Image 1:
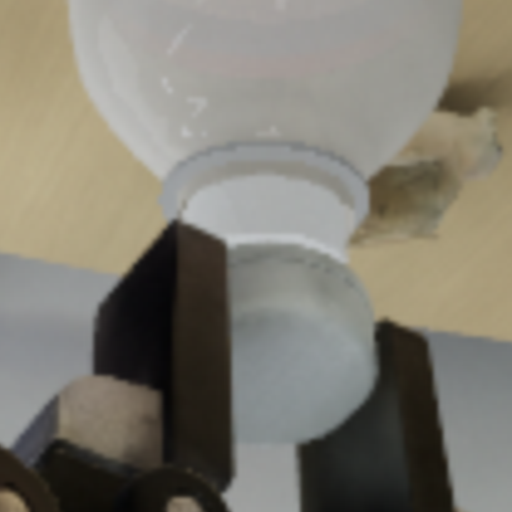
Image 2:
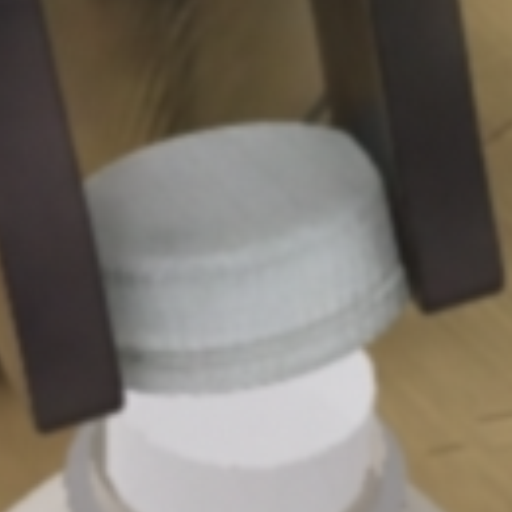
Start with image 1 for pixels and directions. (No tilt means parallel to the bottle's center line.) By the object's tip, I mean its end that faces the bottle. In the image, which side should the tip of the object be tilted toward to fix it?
Right
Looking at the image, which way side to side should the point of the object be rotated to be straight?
Right
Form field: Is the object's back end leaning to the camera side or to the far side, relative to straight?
The back end leans 19° to the camera side.
